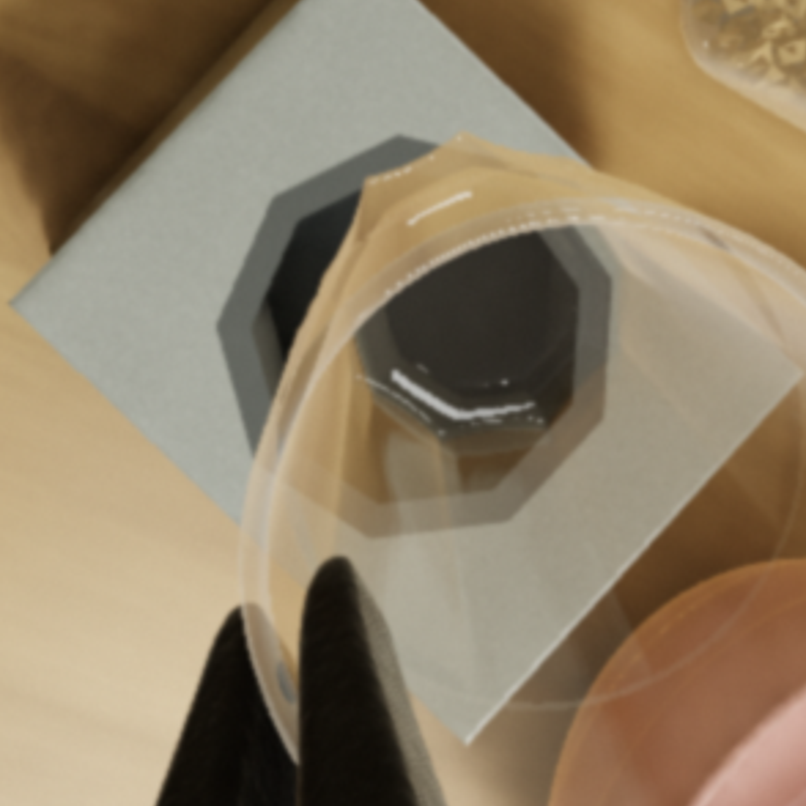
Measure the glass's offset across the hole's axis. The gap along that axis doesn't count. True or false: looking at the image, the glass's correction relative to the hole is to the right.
False
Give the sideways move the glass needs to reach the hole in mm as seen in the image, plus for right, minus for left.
-16.3 mm
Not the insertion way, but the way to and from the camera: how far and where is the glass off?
7.9 mm too close to the camera
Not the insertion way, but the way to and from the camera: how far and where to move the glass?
7.9 mm farther from the camera
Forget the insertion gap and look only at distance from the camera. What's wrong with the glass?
Too close to the camera.
